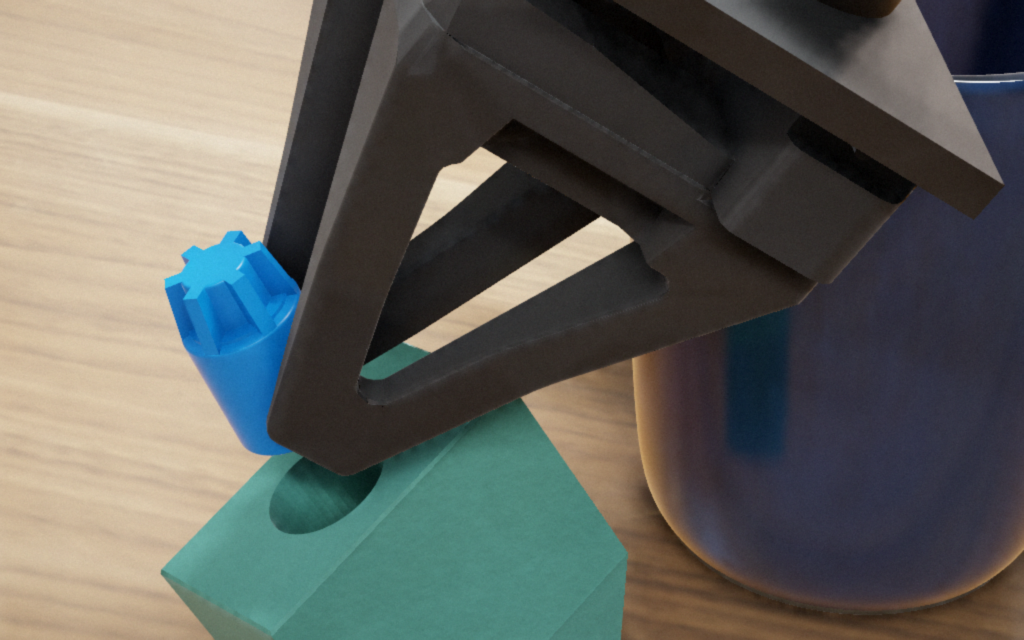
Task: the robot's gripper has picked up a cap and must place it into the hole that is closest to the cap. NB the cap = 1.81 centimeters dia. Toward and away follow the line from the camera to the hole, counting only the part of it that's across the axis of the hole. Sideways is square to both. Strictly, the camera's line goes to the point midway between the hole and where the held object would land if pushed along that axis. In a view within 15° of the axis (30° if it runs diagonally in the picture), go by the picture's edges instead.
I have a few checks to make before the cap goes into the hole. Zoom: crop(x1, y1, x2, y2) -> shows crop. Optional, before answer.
crop(30, 180, 490, 640)
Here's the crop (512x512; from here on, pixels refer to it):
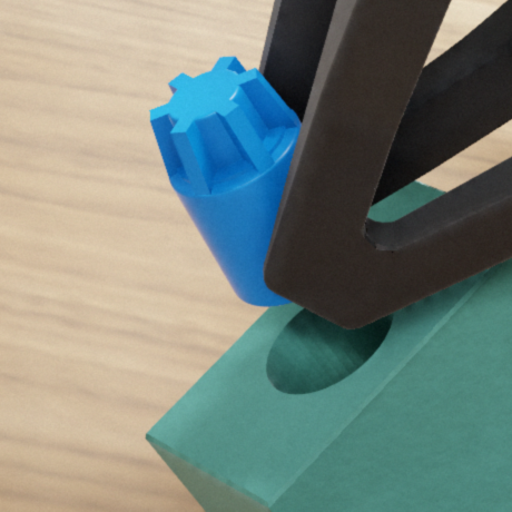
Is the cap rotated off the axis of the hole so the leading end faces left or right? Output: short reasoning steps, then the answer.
Leading end at (296, 261)
20 mm back along its center line: (231, 145)
If it were straight, that would be at (215, 153)
The difference has a component of 18.0 px right
At about 7.92 px/mm, that's 18.0 / 7.92 = 2.3 mm
Its rear end leans asin(2.3 / 20) = 7° that way, so its leading end points left
=> Left
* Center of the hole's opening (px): (329, 338)
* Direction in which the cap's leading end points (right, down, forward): [0.37, 0.75, 0.55]
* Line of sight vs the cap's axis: 57 degrees
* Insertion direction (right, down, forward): [0.47, 0.69, 0.54]
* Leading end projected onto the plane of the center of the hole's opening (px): (346, 327)
